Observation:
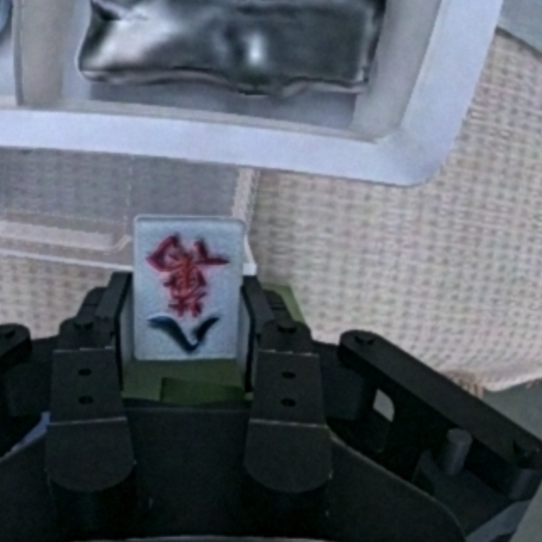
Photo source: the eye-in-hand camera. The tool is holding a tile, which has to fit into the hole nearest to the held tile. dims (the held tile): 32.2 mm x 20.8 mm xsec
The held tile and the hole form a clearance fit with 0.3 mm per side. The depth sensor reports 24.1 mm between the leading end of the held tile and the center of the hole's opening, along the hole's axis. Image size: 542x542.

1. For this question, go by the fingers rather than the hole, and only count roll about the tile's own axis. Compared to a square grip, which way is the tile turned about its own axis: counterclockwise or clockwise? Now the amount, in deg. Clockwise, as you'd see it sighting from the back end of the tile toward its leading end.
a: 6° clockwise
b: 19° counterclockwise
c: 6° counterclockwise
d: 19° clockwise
c
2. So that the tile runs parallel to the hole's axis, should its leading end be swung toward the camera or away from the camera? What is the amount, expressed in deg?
11° away
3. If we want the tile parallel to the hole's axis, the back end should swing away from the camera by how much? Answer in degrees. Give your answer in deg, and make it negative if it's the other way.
-11
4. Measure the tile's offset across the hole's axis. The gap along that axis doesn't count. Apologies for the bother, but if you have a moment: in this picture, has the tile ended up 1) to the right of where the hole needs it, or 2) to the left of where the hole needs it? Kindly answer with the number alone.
2
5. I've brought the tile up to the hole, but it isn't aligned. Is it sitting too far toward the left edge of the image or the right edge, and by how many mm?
The left edge, 10 mm
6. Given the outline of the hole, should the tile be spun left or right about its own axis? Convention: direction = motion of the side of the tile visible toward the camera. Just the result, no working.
left
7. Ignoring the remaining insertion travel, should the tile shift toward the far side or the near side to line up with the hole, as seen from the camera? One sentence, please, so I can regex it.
It should shift toward the far side.
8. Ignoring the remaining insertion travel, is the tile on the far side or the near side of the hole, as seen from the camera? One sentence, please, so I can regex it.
It is on the near side.
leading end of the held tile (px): (184, 350)
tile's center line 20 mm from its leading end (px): (185, 288)
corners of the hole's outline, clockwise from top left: (161, 376), (247, 387), (251, 421), (157, 409)
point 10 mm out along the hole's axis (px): (209, 375)
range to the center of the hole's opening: 18.2 cm
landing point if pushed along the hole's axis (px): (174, 411)
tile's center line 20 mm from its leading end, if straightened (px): (193, 293)
